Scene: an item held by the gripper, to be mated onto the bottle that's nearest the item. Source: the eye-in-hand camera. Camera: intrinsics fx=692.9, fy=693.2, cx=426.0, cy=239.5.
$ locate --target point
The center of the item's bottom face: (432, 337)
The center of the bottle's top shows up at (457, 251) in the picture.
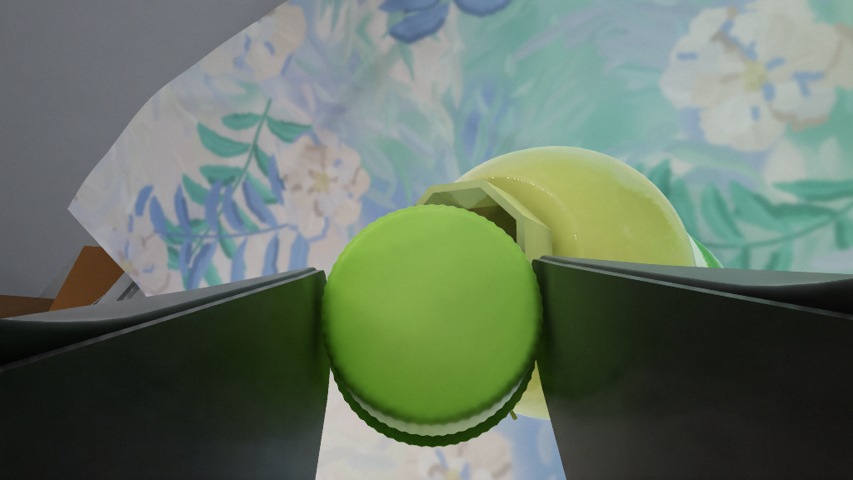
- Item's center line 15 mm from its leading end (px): (432, 315)
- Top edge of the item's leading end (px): (451, 239)
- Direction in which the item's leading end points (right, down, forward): [0.01, 0.33, 0.94]
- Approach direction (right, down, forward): [0.46, 0.15, 0.88]
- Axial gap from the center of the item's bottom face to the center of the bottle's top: 10 mm
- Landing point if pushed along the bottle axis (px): (460, 339)
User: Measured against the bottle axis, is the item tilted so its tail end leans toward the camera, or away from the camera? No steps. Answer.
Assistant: Toward
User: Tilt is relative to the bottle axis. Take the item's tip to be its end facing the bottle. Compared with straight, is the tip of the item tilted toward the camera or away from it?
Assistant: The tip is tilted 24° away from the camera.
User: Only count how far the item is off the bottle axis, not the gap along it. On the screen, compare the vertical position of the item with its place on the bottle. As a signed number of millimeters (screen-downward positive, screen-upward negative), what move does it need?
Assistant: -15 mm
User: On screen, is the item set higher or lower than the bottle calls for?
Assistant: lower
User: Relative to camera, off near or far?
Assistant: Near
